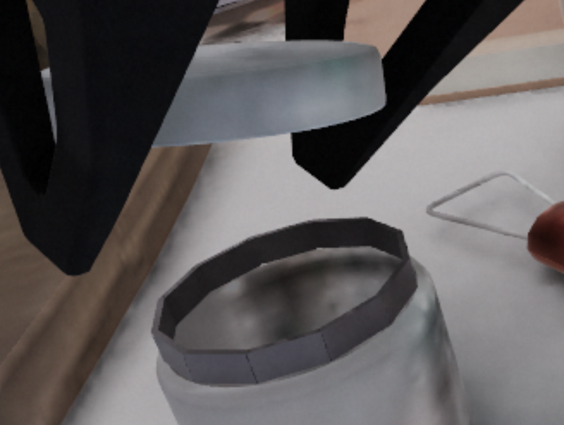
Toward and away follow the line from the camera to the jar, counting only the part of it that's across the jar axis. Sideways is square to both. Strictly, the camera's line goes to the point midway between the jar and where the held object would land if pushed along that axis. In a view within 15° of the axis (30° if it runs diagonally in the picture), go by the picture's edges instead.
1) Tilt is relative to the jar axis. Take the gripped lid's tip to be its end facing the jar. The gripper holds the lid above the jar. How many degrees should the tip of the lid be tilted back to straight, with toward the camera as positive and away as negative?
-8°

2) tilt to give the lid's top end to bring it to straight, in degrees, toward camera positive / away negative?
+8°

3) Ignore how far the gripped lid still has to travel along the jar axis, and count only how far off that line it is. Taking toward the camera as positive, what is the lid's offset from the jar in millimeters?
6 mm

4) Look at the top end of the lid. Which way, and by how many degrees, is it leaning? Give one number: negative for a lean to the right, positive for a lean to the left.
-11°

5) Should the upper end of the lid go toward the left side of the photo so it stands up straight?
Yes
